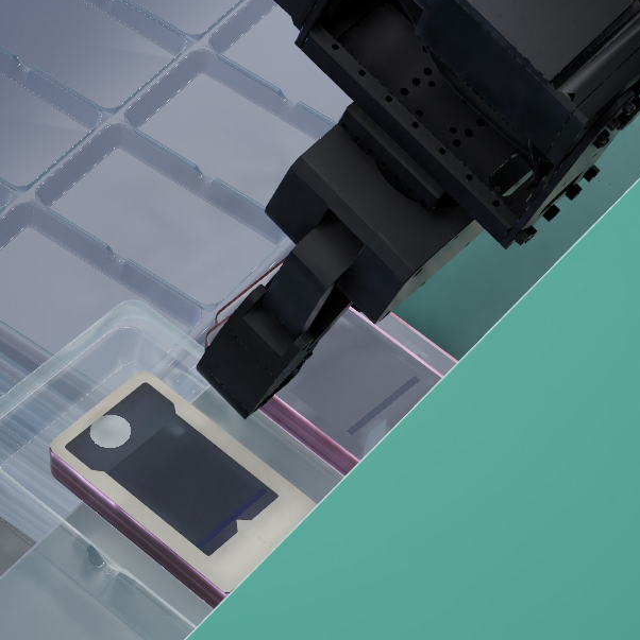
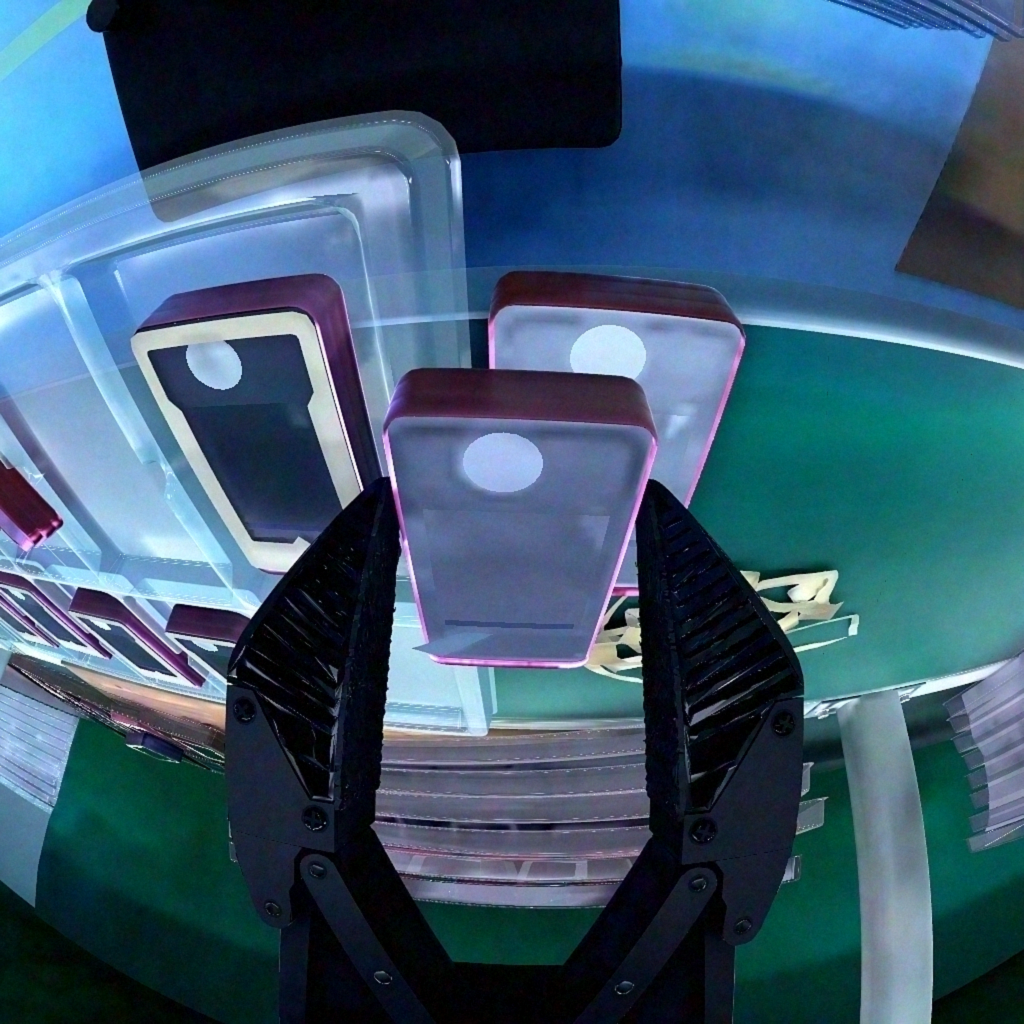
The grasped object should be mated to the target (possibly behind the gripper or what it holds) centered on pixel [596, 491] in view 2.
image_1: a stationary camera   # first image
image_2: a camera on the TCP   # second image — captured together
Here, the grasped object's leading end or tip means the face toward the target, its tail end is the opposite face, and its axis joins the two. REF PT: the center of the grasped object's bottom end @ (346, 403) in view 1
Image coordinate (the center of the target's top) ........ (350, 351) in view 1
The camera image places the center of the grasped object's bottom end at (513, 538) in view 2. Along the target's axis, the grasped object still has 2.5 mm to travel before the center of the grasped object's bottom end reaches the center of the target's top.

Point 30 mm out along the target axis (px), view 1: (352, 303)
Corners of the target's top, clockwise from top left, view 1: (209, 316), (306, 242), (492, 387), (397, 467)
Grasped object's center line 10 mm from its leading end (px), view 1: (347, 387)
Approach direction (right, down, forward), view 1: [-0.08, 0.62, 0.78]
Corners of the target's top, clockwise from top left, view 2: (492, 298), (760, 327), (648, 597), (491, 591)
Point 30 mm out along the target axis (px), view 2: (605, 593)
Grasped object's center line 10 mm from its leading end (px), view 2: (513, 567)
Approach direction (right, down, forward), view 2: [0.04, -0.76, 0.65]
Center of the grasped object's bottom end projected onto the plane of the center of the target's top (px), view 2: (514, 531)
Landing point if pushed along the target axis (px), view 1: (346, 407)
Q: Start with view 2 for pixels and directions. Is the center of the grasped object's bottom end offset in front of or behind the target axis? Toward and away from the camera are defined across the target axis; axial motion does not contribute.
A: Behind
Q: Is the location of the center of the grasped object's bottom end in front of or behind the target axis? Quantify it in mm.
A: 15.6 mm behind
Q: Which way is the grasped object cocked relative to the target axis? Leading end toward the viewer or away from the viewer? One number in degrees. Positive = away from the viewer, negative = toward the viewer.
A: 2
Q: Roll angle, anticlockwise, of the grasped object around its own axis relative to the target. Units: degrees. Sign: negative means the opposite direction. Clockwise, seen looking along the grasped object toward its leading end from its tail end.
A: 0
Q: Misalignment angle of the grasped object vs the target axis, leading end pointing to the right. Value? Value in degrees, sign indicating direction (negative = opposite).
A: -1
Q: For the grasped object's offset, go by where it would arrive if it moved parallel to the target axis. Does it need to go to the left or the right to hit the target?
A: right
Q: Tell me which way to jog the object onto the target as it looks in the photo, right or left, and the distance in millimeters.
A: Right, 21.9 millimeters
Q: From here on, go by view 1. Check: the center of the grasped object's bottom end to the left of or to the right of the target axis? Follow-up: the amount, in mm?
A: 0.5 mm left
